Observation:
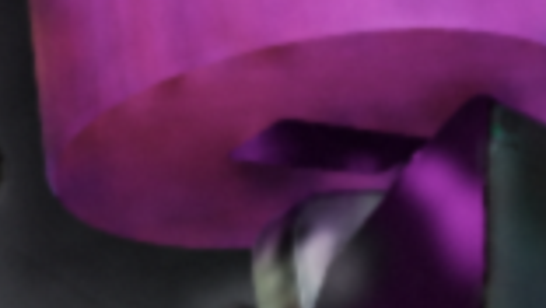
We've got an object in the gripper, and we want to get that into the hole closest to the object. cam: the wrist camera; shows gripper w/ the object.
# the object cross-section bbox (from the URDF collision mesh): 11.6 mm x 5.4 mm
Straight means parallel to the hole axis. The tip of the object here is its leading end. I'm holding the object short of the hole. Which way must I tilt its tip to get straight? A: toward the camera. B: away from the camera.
B
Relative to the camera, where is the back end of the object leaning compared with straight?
Away from the camera
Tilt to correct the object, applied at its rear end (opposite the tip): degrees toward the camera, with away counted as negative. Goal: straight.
6°
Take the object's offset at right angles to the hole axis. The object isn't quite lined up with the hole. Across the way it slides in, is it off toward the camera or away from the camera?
away
